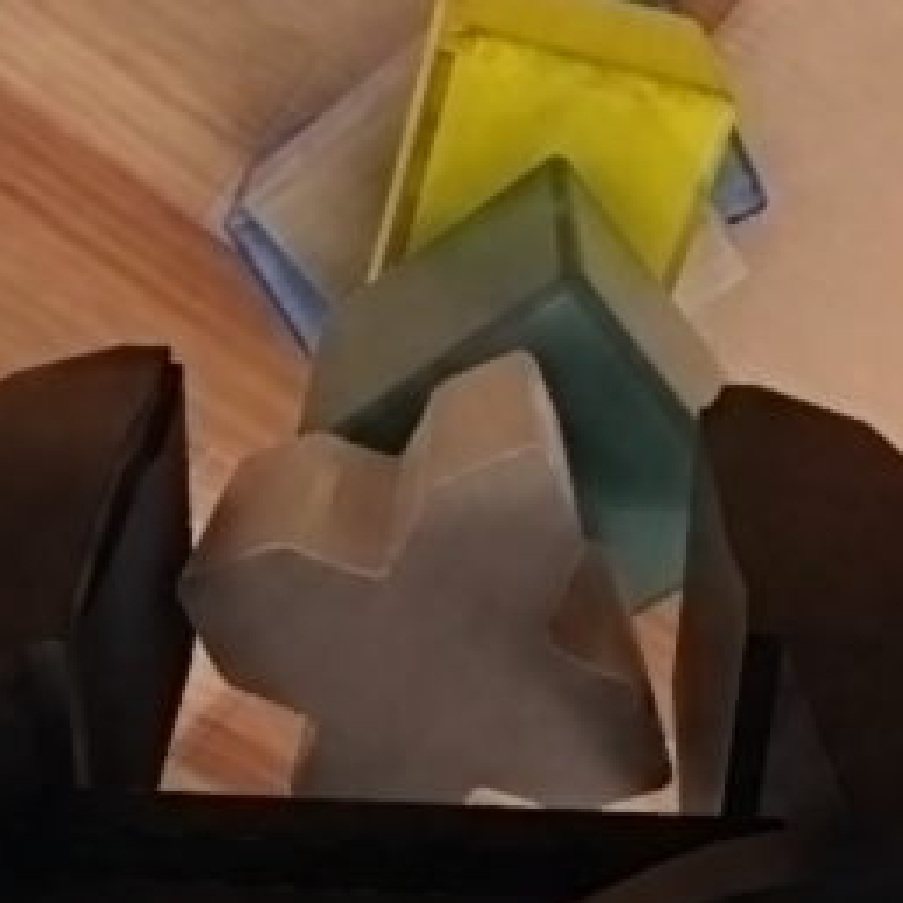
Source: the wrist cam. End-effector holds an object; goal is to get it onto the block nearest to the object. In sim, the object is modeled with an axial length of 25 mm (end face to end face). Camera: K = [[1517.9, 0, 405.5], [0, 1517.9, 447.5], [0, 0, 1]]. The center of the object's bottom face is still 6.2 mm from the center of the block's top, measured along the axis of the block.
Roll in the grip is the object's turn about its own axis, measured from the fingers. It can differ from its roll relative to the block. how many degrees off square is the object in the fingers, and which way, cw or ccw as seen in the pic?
24° ccw
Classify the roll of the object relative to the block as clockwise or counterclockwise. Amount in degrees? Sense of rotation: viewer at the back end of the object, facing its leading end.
15 deg clockwise
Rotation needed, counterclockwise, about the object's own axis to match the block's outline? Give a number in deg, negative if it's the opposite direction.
15
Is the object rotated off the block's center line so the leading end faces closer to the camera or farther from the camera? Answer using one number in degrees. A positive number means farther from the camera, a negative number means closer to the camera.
13
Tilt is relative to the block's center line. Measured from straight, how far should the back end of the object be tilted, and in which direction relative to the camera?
13°, away from the camera
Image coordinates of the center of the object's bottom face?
(438, 545)
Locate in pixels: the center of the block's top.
(533, 506)
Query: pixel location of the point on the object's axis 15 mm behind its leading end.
(433, 621)
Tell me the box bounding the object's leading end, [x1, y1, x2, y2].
[229, 344, 642, 730]
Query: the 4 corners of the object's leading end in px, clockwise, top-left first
(229, 461), (529, 344), (642, 626), (354, 730)
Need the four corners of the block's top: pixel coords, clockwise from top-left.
(280, 471), (576, 272), (783, 539), (496, 703)
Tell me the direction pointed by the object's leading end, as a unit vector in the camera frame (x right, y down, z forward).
[0.04, -0.29, 0.96]
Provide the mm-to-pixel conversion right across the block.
12.3
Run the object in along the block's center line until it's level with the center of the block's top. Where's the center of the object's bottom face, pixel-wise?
(439, 503)
